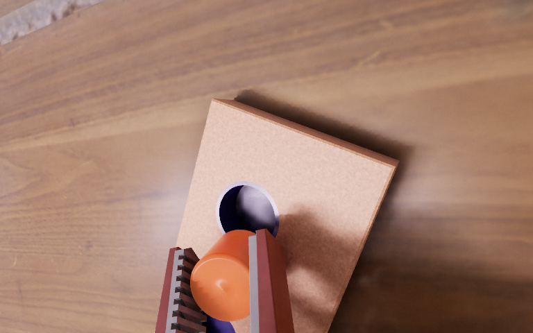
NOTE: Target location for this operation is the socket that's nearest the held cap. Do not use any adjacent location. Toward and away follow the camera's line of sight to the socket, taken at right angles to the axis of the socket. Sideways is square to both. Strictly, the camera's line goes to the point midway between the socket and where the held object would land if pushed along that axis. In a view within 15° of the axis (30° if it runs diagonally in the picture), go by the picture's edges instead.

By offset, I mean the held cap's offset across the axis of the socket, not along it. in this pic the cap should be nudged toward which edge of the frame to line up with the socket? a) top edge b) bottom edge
a
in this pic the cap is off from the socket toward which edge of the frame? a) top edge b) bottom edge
b
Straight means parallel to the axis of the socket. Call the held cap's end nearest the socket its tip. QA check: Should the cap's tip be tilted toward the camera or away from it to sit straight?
The tip should be tilted 9.2° toward the camera.
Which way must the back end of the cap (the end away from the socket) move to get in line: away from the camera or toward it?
Away from the camera
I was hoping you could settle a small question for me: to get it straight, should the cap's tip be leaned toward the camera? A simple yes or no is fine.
Yes
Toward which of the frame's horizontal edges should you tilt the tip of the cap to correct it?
Toward the bottom edge
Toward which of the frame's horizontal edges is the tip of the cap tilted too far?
Toward the top edge
